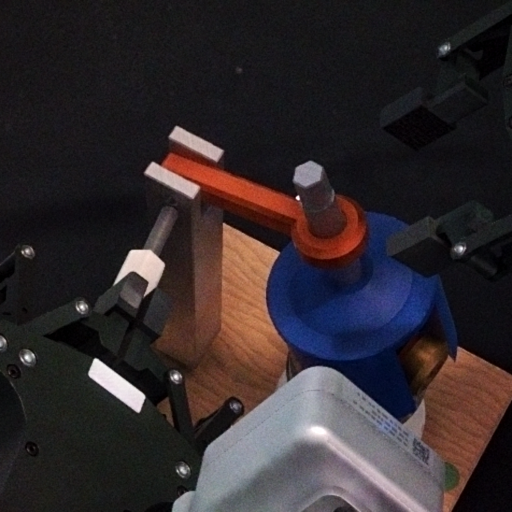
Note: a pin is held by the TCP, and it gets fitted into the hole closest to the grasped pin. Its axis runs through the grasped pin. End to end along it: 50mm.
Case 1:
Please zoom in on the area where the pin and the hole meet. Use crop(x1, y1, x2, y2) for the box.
crop(110, 190, 210, 290)
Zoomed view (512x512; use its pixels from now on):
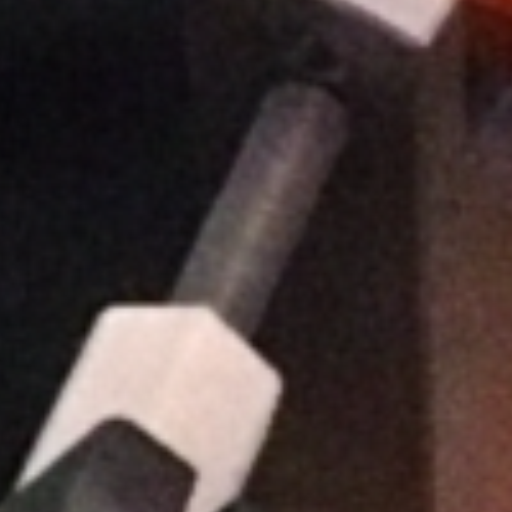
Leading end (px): x=310, y=108
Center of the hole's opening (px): x=299, y=45
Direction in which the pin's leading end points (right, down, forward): [0.26, -0.65, 0.72]
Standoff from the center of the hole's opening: 3.0 mm
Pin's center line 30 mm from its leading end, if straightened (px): x=79, y=451
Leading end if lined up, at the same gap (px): x=276, y=79
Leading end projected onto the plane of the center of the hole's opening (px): x=333, y=74
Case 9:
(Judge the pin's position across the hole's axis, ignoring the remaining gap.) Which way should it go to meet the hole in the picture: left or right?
Left
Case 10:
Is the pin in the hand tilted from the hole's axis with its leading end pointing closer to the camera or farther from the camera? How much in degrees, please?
Farther, 25°
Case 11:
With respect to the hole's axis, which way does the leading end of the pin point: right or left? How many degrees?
Left, 6°
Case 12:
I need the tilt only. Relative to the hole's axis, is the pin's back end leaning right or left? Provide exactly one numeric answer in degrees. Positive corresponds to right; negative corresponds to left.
6
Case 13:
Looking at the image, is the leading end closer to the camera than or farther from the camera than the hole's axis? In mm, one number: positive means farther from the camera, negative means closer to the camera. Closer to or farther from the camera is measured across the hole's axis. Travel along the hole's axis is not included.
0.9
